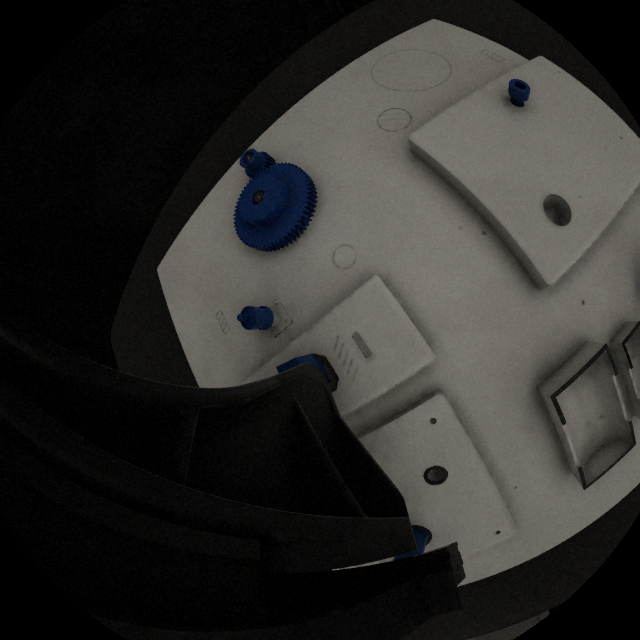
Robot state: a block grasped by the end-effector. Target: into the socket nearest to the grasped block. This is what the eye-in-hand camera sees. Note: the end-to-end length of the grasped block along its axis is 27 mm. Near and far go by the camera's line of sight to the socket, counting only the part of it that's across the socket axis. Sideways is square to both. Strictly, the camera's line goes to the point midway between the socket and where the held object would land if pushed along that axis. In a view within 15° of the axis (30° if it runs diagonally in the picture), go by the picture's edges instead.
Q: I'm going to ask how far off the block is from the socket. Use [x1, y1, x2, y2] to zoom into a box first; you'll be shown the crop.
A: [260, 320, 360, 420]
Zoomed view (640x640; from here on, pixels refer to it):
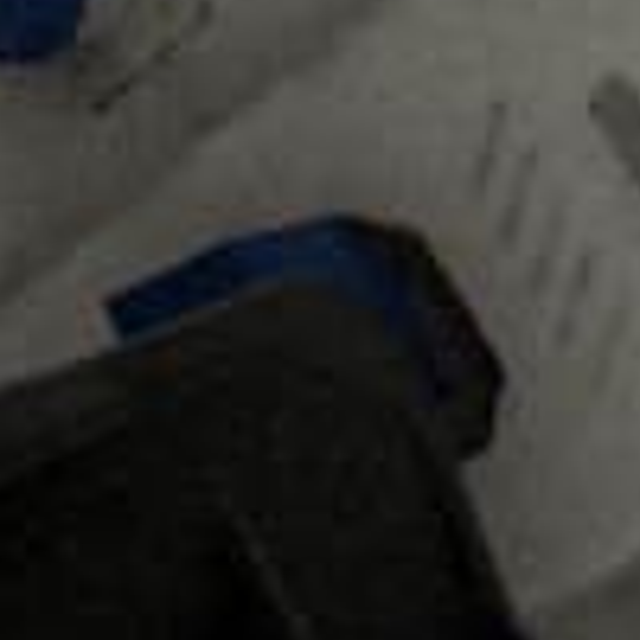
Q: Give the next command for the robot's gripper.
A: It's lined up and straight, so slide it straight in.
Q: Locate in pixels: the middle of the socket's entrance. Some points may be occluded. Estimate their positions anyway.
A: x=394, y=346
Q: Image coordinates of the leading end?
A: x=383, y=342
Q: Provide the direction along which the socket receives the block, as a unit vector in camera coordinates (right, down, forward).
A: [0.44, 0.01, 0.90]
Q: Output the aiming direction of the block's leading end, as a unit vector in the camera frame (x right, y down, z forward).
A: [0.42, 0.01, 0.91]
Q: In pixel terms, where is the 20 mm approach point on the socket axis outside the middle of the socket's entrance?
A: x=276, y=392
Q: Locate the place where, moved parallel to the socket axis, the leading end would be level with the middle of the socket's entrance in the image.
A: x=391, y=339
